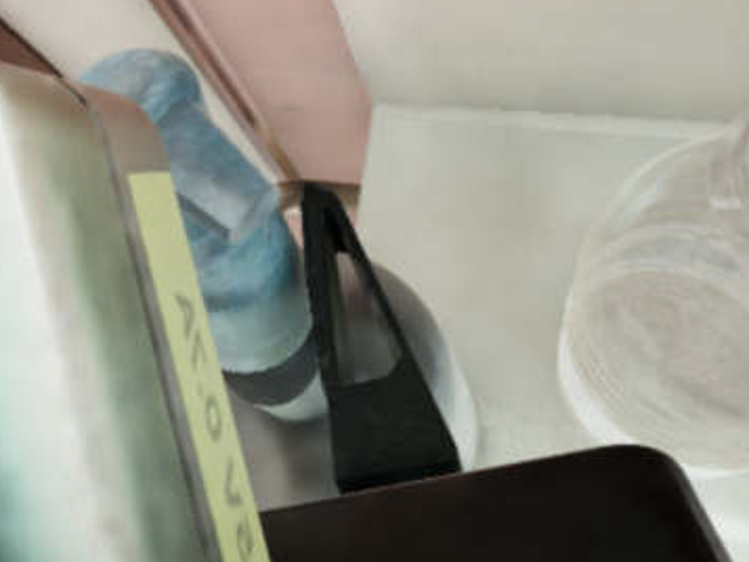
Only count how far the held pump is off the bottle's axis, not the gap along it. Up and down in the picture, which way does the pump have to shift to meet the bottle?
Down
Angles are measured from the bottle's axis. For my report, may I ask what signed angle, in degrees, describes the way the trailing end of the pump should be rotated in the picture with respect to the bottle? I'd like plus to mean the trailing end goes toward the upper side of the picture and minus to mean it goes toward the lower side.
-14°
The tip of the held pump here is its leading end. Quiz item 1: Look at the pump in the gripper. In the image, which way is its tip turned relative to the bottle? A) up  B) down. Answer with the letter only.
B
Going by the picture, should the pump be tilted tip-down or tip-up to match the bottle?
tip-up
